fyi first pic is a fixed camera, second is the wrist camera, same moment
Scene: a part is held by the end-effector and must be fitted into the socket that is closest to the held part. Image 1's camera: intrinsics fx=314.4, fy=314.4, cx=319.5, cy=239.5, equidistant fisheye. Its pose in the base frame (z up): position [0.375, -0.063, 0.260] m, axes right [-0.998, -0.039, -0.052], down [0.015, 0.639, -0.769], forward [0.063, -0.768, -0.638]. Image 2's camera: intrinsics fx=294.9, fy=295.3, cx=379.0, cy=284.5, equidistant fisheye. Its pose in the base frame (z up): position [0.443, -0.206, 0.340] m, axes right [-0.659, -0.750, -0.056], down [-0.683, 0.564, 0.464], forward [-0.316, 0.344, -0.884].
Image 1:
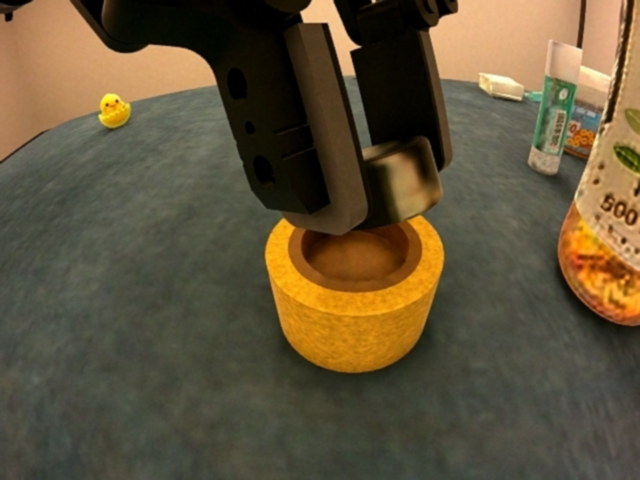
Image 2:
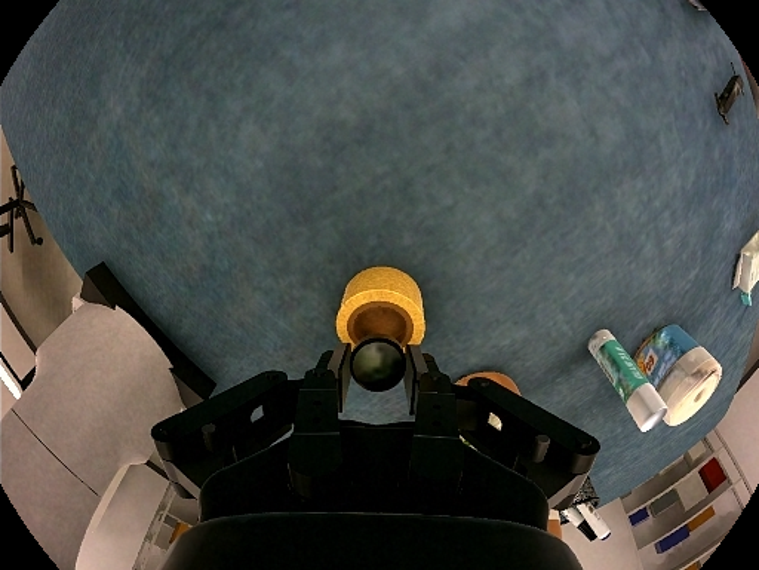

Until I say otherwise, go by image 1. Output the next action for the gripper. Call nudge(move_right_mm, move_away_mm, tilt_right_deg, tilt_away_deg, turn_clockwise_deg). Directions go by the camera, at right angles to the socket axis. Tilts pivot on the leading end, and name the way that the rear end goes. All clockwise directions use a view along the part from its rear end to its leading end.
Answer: nudge(-7.3, 5.5, 21, -18, 0)

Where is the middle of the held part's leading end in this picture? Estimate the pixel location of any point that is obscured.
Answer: [384, 208]

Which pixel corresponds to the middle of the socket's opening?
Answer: [355, 241]

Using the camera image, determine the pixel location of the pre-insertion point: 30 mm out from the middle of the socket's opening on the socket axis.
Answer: [356, 144]

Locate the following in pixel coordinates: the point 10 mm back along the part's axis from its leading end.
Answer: [371, 170]

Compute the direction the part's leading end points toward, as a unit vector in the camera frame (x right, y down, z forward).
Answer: [0.35, 0.89, 0.30]

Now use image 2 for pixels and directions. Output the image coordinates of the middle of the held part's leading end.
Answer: [377, 358]

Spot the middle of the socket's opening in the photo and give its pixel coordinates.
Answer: [380, 329]

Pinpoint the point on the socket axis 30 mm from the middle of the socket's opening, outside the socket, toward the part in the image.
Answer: [376, 364]

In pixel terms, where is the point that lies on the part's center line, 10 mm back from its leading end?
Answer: [377, 363]

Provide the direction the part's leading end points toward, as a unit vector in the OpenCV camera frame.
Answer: [0.02, -0.01, 1.00]

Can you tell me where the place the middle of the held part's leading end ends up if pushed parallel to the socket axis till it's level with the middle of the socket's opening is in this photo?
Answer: [379, 341]

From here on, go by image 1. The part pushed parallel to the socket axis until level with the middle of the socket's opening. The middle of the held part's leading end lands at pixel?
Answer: [379, 255]
